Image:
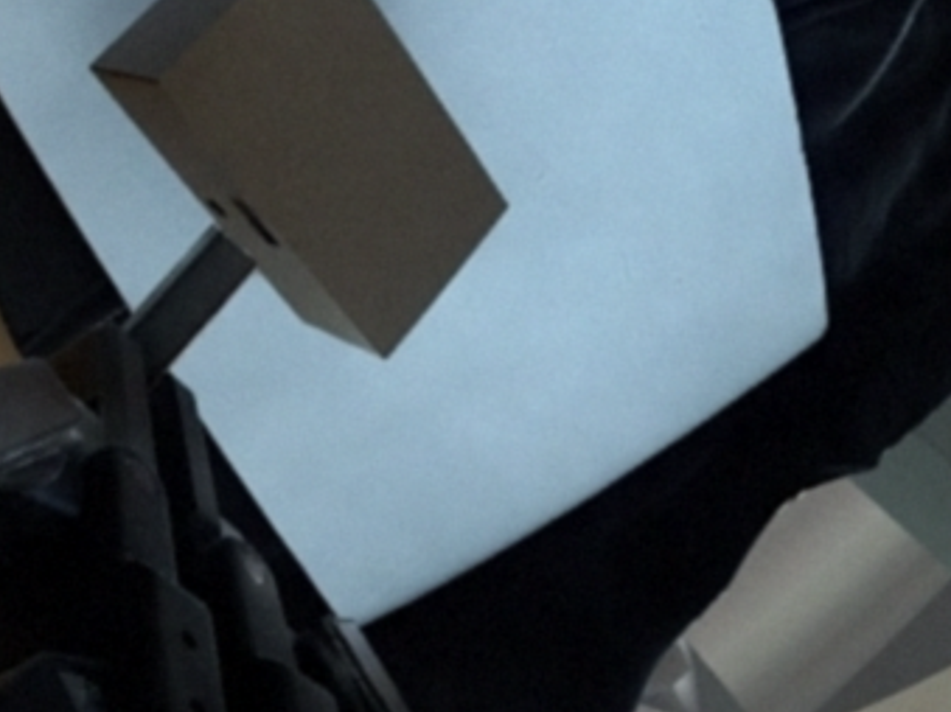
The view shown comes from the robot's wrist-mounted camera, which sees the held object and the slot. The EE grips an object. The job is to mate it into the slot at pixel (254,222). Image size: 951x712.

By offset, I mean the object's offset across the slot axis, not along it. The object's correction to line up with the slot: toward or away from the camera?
Away
